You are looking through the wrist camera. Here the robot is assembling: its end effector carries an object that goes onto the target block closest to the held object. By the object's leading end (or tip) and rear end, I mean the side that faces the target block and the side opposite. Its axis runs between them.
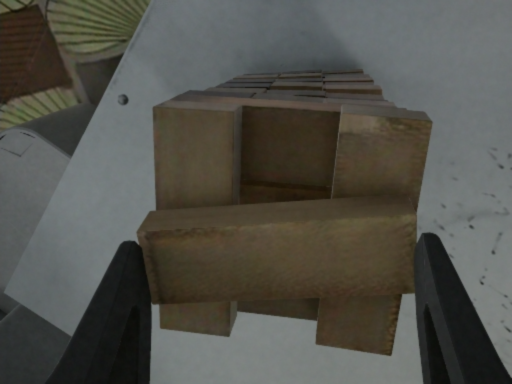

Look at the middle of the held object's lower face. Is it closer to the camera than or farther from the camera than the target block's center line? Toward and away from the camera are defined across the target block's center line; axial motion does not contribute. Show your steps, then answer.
Leading end at (278, 239), target block at (283, 222)
Gap along the axis ≈ 15.5 mm
Pushed straight on, it lands at (283, 217)
Its miss has a component of 4.6 px closer to the camera
Scale that way ≈ 3.04 px/mm
Offset = 4.6 / 3.04 = 1.5 mm
So: Closer
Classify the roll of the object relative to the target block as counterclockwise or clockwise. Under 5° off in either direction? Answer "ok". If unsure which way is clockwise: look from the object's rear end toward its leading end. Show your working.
Across its leading end, its midline runs from (156, 246) to (407, 231)
Matched to the target block, that would run from (154, 231) to (406, 247)
So it's rolled about 8° counterclockwise
So: Counterclockwise
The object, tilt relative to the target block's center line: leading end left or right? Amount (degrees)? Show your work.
Leading end at (278, 239)
10 mm back along its center line: (276, 257)
If it were straight, that would be at (273, 255)
The difference has a component of 2.9 px right
At about 3.91 px/mm, that's 2.9 / 3.91 = 0.7 mm
Its rear end leans asin(0.7 / 10) = 4° that way, so its leading end points left
So: 4° left
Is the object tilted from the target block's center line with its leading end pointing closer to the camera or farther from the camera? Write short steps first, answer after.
Leading end at (278, 239)
10 mm back along its center line: (276, 257)
If it were straight, that would be at (273, 255)
The difference has a component of 1.5 px farther from the camera
At about 3.5 px/mm, that's 1.5 / 3.5 = 0.4 mm
Its rear end leans asin(0.4 / 10) = 2° that way, so its leading end points closer to the camera
So: Closer
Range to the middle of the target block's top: 15.5 cm
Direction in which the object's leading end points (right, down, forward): [0.09, -0.38, 0.92]
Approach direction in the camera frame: [0.15, -0.33, 0.93]
